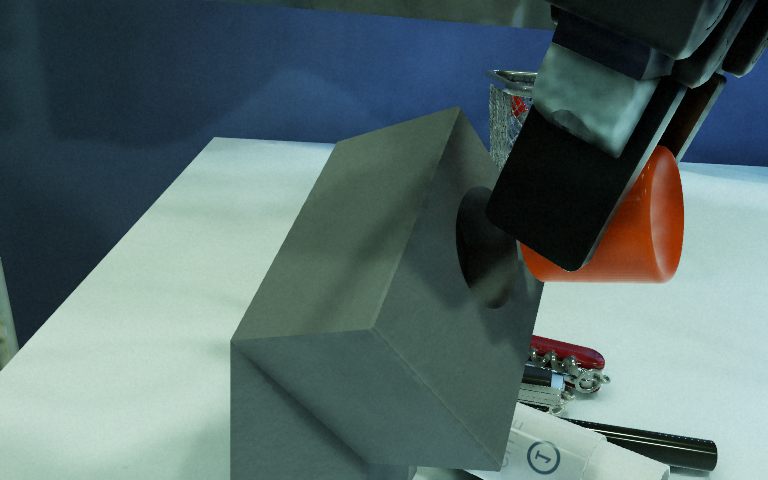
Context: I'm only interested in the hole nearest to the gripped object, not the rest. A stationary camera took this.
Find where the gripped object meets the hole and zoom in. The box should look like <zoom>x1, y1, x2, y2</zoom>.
<zoom>330, 0, 740, 410</zoom>
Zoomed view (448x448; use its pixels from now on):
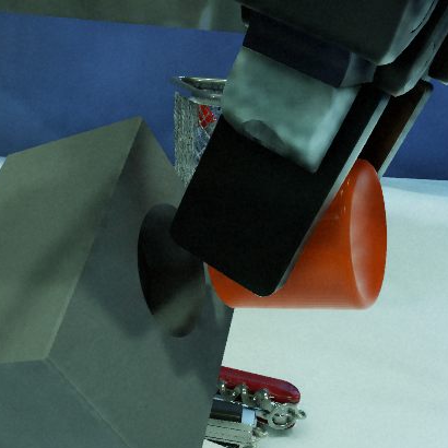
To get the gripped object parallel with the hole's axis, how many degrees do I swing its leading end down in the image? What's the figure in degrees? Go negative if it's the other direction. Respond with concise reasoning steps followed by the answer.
Leading end at (234, 238)
20 mm back along its center line: (339, 235)
If it were straight, that would be at (337, 220)
The difference has a component of 14.9 px down in the image
At about 5.58 px/mm, that's 14.9 / 5.58 = 2.7 mm
Its back end leans asin(2.7 / 20) = 8° that way, so its leading end points up in the image
=> 8
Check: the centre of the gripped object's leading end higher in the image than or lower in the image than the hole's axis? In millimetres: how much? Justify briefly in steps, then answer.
Leading end at (234, 238), hole at (173, 269)
Gap along the axis ≈ 14.8 mm
Pushed straight in, it lands at (168, 249)
Its miss has a component of 20.7 px up in the image
Scale that way ≈ 4.83 px/mm
Offset = 20.7 / 4.83 = 4.3 mm
=> higher, 4.3 mm
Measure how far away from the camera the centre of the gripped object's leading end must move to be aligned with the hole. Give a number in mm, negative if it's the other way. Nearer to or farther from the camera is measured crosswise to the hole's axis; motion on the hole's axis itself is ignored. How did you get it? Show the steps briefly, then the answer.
Leading end at (234, 238), hole at (173, 269)
Gap along the axis ≈ 14.8 mm
Pushed straight in, it lands at (168, 249)
Its miss has a component of 2.2 px toward the camera
Scale that way ≈ 2.34 px/mm
Offset = 2.2 / 2.34 = 0.9 mm
=> 0.9
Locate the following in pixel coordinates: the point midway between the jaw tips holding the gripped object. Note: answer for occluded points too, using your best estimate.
(257, 249)
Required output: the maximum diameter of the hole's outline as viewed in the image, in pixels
135 px
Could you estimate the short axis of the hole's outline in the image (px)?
65 px
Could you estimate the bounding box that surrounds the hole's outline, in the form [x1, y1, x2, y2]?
[137, 203, 205, 337]
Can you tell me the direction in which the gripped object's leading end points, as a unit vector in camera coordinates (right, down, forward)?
[-0.80, 0.01, 0.60]
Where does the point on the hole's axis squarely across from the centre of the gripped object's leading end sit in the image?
(239, 259)
